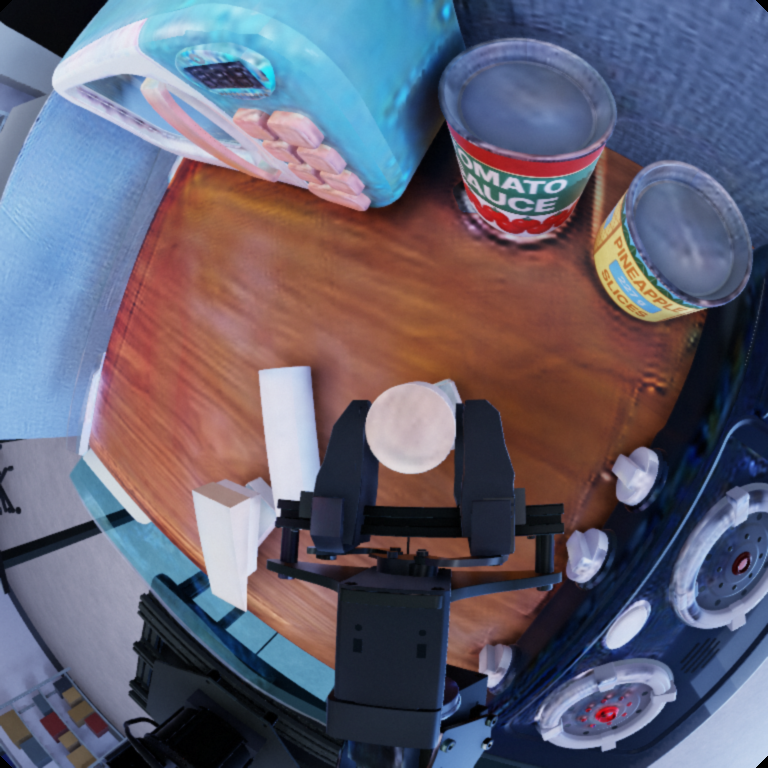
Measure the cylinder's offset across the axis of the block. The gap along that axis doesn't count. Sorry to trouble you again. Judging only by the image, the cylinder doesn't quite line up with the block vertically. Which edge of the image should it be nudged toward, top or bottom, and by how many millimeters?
Bottom, 4.9 mm
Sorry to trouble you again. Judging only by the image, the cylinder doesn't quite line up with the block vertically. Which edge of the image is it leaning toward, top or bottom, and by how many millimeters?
Top, 4.9 mm
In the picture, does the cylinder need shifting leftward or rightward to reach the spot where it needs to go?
It needs shifting rightward.
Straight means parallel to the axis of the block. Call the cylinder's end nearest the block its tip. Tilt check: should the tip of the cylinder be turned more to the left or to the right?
right
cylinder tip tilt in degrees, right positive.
-6
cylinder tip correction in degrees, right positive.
6
